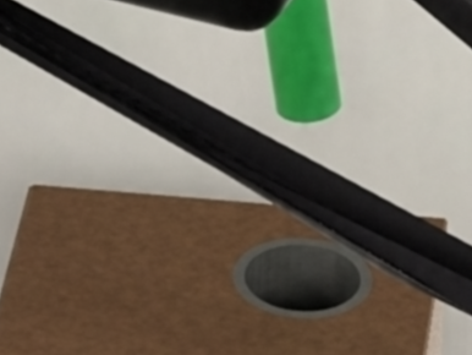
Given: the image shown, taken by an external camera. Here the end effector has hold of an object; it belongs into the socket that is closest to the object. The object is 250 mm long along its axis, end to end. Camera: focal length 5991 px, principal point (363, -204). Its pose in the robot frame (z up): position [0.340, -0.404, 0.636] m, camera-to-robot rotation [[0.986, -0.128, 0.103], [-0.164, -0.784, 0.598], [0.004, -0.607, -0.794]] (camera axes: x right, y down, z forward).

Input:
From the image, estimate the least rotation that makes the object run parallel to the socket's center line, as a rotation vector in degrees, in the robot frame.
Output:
[1, 7, -3]
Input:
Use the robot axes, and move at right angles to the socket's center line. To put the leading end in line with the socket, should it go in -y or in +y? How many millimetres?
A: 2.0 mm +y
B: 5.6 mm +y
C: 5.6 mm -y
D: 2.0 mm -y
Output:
D
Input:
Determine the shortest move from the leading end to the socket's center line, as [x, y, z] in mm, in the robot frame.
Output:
[-0.4, -2.0, 0.9]
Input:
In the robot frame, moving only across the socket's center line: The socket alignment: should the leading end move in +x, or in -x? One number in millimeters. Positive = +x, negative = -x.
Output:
-0.4
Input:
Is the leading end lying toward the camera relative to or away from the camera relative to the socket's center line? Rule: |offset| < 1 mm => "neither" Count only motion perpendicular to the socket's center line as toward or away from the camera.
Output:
away
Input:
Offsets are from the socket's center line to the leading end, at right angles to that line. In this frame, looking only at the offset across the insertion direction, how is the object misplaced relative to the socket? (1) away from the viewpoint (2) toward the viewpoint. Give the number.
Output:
1
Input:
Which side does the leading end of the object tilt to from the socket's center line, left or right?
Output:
right
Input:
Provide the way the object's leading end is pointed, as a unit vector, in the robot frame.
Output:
[0.04, -0.39, -0.92]
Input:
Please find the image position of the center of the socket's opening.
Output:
(302, 277)
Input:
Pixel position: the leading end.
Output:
(308, 104)
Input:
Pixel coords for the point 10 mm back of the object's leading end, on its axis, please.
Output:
(299, 30)
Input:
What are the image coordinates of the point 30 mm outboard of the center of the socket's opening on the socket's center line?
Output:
(309, 58)
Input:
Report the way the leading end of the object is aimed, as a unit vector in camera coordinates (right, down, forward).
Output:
[0.10, 0.86, 0.50]
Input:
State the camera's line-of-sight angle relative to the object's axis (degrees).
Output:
57 degrees
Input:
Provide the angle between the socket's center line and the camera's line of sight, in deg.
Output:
55 degrees
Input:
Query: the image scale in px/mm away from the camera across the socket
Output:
5.0
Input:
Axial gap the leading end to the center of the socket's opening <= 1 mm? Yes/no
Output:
no
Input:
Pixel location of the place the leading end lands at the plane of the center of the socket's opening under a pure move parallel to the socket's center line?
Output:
(303, 266)
